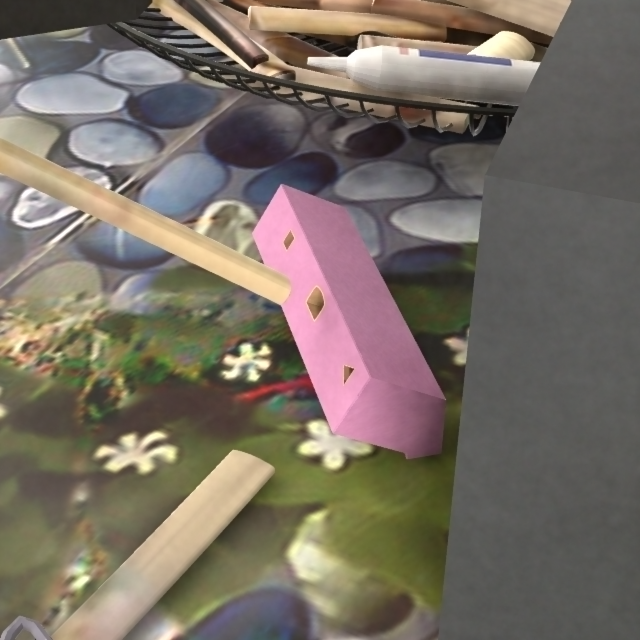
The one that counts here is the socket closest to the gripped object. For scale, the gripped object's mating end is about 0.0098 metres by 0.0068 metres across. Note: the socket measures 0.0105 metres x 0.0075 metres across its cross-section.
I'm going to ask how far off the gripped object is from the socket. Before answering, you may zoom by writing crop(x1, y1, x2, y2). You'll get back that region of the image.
crop(170, 180, 380, 390)
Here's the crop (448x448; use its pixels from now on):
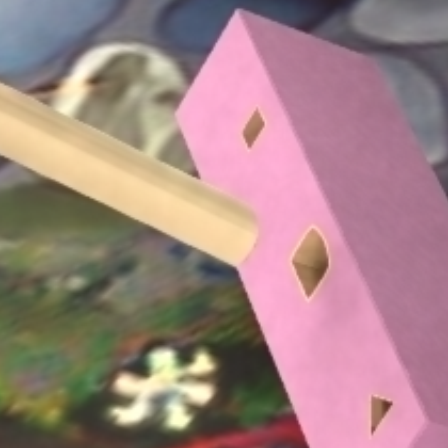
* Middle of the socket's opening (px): (311, 260)

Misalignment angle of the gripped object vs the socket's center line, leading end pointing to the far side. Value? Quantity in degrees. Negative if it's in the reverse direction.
-3

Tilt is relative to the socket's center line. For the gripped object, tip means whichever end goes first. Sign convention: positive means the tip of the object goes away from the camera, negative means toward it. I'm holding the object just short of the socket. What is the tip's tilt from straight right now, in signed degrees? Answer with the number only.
-3
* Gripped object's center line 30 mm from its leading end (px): (72, 151)
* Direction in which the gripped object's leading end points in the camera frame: [0.81, 0.38, 0.44]
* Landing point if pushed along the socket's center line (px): (319, 258)
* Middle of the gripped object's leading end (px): (247, 234)

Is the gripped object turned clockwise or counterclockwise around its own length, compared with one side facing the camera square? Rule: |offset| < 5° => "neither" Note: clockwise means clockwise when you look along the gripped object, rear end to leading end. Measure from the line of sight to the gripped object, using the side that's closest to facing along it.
Clockwise

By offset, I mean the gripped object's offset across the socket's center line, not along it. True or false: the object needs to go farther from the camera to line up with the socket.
True
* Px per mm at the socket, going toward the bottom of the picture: 6.7
